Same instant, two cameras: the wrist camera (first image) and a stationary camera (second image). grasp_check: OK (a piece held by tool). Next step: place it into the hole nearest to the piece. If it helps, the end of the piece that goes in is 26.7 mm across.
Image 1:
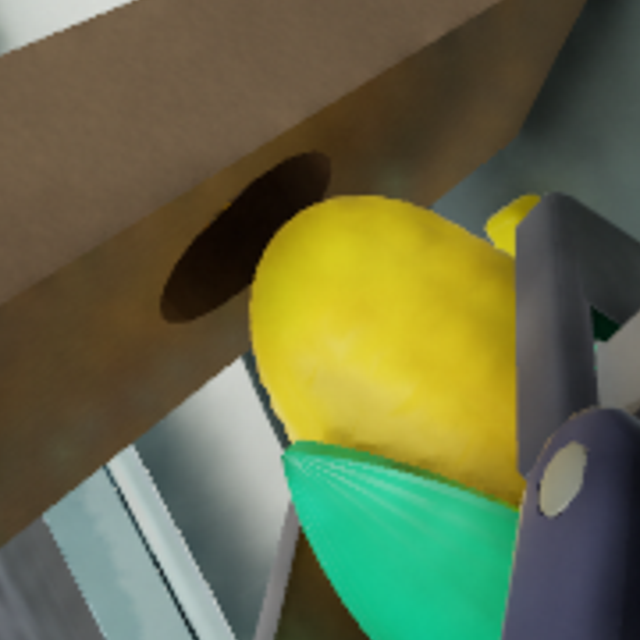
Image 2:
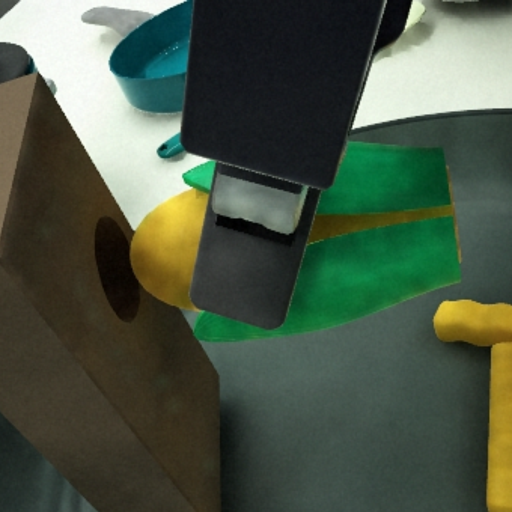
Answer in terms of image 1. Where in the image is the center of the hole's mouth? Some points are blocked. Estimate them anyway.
[251, 237]

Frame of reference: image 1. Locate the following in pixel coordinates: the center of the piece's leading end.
[284, 229]

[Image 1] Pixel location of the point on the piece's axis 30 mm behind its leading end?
[463, 411]

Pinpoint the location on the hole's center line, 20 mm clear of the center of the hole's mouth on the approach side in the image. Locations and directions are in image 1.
[363, 351]

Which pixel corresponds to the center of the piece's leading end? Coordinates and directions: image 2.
[133, 261]

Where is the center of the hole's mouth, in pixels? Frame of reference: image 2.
[118, 269]

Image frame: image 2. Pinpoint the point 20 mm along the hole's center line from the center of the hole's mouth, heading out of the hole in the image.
[193, 250]

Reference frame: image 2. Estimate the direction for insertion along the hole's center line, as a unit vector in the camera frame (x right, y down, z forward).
[-0.94, 0.22, 0.28]

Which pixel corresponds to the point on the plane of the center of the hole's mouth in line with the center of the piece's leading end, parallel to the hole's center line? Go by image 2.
[122, 264]

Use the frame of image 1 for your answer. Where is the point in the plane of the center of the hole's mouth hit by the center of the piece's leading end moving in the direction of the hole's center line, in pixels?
[267, 213]

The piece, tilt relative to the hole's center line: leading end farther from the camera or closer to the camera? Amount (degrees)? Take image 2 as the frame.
farther, 1°

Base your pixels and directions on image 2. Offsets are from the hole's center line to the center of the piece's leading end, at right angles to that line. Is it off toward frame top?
Yes

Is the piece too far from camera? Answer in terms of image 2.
Yes

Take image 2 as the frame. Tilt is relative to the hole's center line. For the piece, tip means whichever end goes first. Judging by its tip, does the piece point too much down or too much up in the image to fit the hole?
up

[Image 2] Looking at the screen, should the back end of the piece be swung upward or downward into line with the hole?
upward
